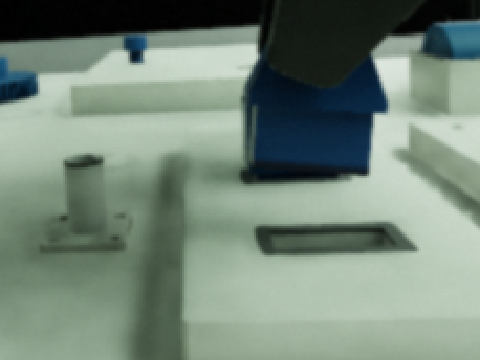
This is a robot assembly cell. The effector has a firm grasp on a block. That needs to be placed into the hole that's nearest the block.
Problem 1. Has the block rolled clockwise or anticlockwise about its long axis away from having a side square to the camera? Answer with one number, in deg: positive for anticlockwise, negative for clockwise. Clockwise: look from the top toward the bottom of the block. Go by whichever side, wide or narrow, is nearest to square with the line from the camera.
11

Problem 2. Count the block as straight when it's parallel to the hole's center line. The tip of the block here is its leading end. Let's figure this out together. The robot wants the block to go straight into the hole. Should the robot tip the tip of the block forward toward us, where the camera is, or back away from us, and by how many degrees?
Back away from us, 2 degrees.

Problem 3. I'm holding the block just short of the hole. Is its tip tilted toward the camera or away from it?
Toward the camera.

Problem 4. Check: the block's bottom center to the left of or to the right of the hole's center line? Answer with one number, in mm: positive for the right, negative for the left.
-3.4

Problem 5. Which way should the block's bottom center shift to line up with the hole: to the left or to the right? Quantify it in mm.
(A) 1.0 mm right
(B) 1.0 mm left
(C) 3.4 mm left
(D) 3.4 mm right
D

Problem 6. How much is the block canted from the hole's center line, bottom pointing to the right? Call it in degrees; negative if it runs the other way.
-6

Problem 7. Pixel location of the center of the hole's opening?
[330, 237]

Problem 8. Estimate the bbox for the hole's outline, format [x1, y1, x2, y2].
[268, 227, 398, 248]

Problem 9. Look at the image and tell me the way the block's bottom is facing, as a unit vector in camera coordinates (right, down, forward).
[-0.05, 0.99, 0.09]

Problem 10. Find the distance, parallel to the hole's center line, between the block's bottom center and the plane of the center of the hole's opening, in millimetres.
12.1 mm

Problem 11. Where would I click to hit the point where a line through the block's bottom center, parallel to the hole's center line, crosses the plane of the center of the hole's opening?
[308, 237]

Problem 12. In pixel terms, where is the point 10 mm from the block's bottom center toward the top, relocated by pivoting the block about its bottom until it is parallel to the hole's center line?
[304, 106]
